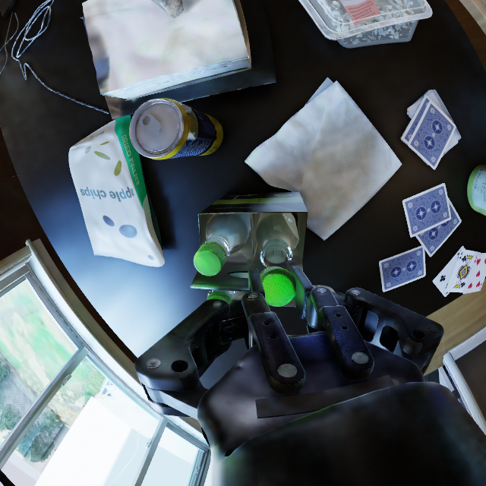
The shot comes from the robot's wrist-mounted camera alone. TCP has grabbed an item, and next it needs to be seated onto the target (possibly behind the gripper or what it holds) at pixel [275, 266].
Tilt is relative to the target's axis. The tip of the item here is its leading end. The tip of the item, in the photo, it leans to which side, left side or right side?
left
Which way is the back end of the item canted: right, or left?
It's canted right.
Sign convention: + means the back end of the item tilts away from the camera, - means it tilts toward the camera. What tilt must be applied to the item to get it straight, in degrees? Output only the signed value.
+24
